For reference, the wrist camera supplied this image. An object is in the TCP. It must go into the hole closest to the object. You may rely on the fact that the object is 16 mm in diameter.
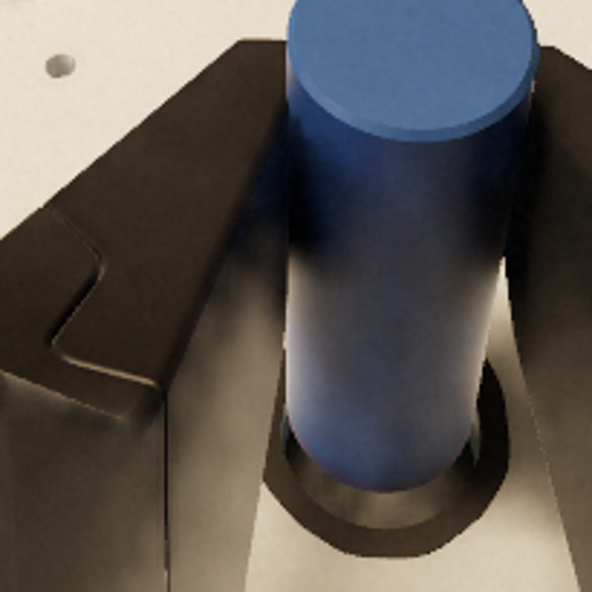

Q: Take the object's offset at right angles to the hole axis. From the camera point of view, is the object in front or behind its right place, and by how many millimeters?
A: Behind, 1.6 mm
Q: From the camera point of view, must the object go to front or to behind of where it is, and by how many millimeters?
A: To front, 1.6 mm
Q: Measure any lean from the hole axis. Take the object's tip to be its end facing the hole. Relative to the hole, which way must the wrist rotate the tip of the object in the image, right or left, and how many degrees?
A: Right, 1.6 degrees
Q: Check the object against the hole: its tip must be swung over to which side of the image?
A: Right
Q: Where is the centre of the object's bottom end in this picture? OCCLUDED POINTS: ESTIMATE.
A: (379, 400)
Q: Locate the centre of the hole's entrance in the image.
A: (380, 424)
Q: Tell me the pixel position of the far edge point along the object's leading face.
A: (382, 313)
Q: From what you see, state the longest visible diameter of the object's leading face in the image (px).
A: 190 px
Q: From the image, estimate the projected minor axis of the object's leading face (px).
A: 177 px
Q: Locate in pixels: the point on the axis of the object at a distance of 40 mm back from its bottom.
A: (404, 118)
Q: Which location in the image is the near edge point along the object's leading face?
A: (376, 495)
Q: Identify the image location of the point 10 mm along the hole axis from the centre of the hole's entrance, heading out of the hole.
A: (382, 367)
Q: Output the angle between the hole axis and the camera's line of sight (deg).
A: 25.4°
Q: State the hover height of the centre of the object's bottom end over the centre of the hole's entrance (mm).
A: 1.1 mm
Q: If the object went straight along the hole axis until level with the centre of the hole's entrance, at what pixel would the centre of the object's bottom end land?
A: (379, 406)
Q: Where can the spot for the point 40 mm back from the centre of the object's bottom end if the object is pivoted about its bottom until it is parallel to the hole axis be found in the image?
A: (388, 118)
